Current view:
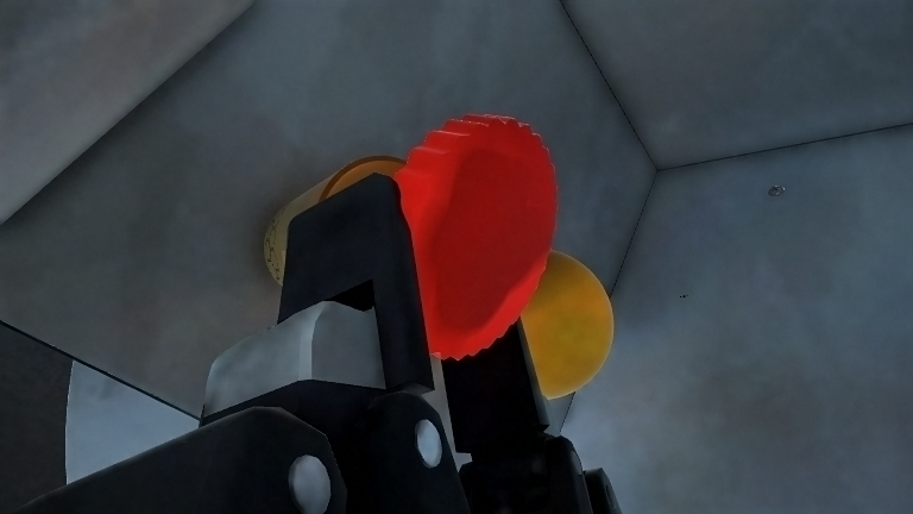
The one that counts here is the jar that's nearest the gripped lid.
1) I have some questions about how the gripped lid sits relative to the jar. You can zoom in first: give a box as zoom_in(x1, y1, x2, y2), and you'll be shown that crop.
zoom_in(230, 130, 610, 510)
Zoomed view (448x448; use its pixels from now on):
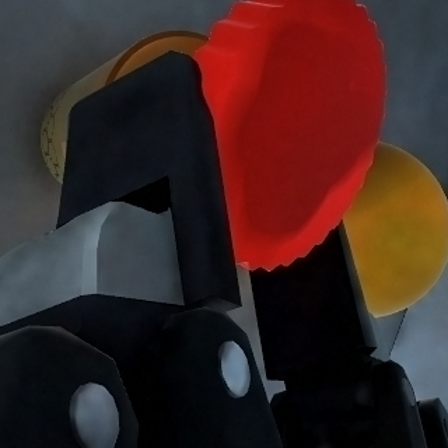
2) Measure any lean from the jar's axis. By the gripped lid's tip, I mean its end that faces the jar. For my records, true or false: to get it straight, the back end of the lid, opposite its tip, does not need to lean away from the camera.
True
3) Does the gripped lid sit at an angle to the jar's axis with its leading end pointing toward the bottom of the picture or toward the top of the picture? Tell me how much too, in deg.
19.1° up
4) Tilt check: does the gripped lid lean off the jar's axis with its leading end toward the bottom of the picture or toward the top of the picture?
up
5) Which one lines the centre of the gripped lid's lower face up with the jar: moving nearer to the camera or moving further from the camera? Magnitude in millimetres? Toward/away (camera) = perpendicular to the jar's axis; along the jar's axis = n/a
2.6 mm further
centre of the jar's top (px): [192, 127]
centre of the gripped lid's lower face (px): [277, 125]
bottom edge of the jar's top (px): [205, 224]
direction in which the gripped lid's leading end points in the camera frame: [-0.74, -0.27, 0.62]
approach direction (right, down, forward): [-0.64, 0.04, 0.77]
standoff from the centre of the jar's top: 32.5 mm
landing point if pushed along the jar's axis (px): [184, 135]
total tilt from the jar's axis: 20.7°
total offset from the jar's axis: 3.0 mm
